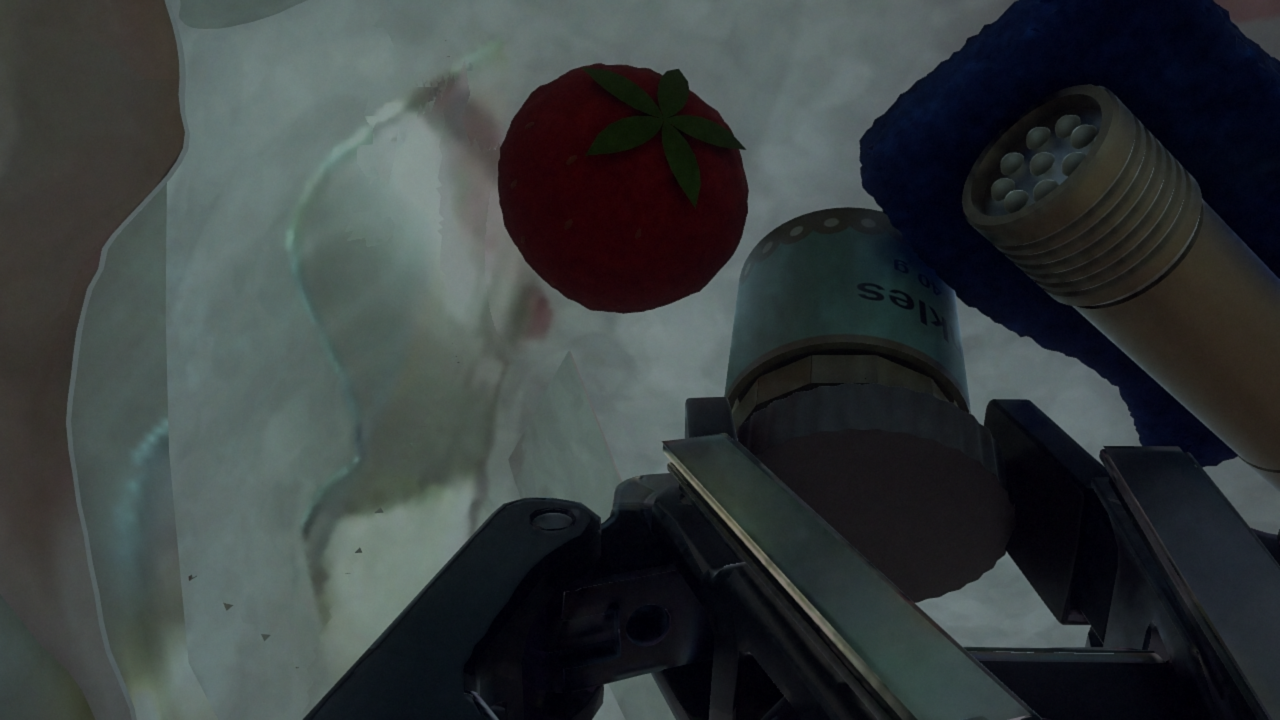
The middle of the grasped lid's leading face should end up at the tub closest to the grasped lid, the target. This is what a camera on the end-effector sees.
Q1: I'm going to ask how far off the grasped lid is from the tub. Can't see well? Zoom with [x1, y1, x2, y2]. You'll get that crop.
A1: [590, 210, 1030, 650]
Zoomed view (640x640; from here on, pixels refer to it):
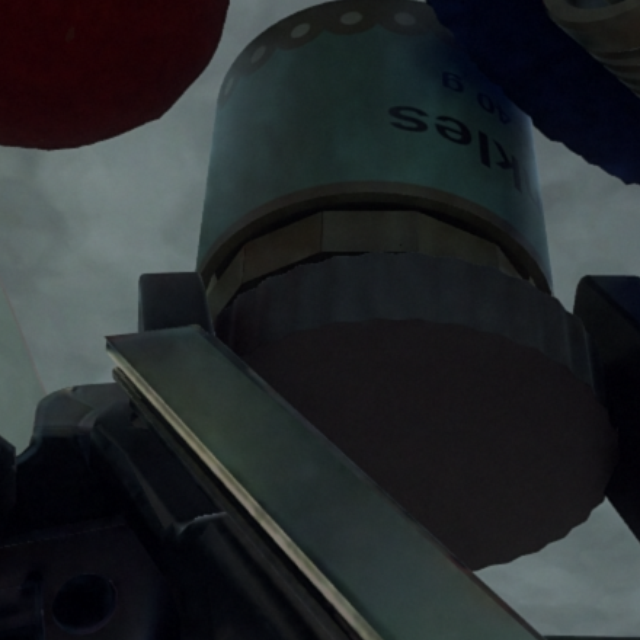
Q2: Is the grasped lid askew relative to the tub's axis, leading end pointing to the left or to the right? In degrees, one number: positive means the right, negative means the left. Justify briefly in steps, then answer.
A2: Leading end at (392, 394)
10 mm back along its center line: (393, 462)
If it were straight, that would be at (393, 462)
The difference has a component of 0.3 px to the right
At about 8.97 px/mm, that's 0.3 / 8.97 = 0.0 mm
Its tail end leans asin(0.0 / 10) = 0° that way
Answer: 0
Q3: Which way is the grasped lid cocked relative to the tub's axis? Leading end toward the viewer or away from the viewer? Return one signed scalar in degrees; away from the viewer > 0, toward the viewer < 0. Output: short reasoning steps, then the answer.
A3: Leading end at (392, 394)
10 mm back along its center line: (393, 462)
If it were straight, that would be at (393, 462)
The difference has a component of 0.1 px away from the viewer
At about 5.29 px/mm, that's 0.1 / 5.29 = 0.0 mm
Its tail end leans asin(0.0 / 10) = 0° that way
Answer: 0
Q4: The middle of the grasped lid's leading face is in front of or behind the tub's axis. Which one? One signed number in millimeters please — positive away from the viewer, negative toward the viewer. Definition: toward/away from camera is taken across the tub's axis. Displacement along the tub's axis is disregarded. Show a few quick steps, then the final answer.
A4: Leading end at (392, 394), tub at (368, 369)
Gap along the axis ≈ 8.4 mm
Pushed straight on, it lands at (391, 341)
Its miss has a component of 28.1 px toward the viewer
Scale that way ≈ 5.24 px/mm
Offset = 28.1 / 5.24 = 5.4 mm
Answer: -5.4
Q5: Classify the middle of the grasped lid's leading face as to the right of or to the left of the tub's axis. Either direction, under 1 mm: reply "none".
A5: Right
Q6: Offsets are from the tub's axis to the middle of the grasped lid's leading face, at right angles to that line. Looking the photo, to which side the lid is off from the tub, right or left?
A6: Right
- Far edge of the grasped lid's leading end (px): (392, 512)
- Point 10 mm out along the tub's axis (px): (368, 431)
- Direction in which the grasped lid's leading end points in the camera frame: [0.15, -0.69, 0.71]
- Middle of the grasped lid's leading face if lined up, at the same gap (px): (368, 421)
